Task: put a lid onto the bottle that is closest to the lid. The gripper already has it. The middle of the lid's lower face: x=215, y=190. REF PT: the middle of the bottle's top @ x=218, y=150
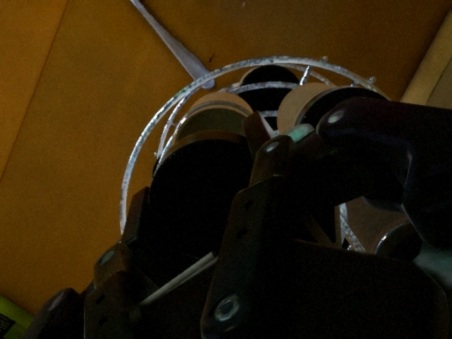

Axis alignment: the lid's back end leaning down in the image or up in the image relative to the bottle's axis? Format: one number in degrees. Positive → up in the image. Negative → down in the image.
-7.8

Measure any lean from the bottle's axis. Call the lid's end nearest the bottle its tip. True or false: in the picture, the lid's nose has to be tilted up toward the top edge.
False

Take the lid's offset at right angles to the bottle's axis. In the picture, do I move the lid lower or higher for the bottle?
Move it higher in the picture.

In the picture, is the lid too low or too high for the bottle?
It's too low in the picture.
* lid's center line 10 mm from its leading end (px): x=215, y=201
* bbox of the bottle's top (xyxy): [176, 107, 260, 191]
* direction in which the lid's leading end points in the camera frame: [0.00, -0.34, 0.94]

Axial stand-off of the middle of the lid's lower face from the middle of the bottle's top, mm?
Can't tell exactly when looking along the axis: roughly 25 to 46 mm. A look from the side would settle it.
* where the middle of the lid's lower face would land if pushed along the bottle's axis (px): x=218, y=167
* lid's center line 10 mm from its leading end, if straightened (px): x=215, y=197
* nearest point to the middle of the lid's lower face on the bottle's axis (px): x=216, y=169
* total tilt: 7.8 degrees
